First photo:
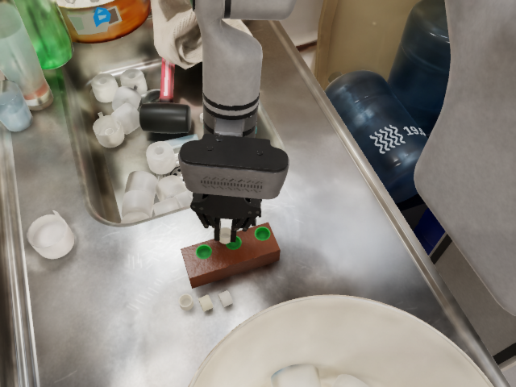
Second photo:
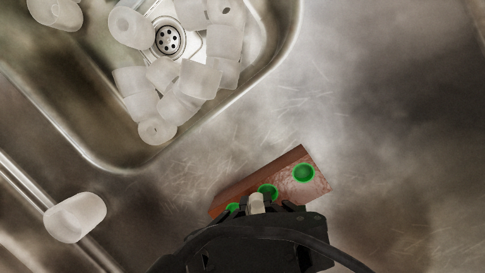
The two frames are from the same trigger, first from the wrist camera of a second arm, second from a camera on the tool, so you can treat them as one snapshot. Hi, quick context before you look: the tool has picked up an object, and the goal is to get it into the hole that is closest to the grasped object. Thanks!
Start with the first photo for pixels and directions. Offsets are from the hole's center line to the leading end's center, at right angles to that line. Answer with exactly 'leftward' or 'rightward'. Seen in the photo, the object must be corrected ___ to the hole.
rightward
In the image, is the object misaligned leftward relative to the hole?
Yes
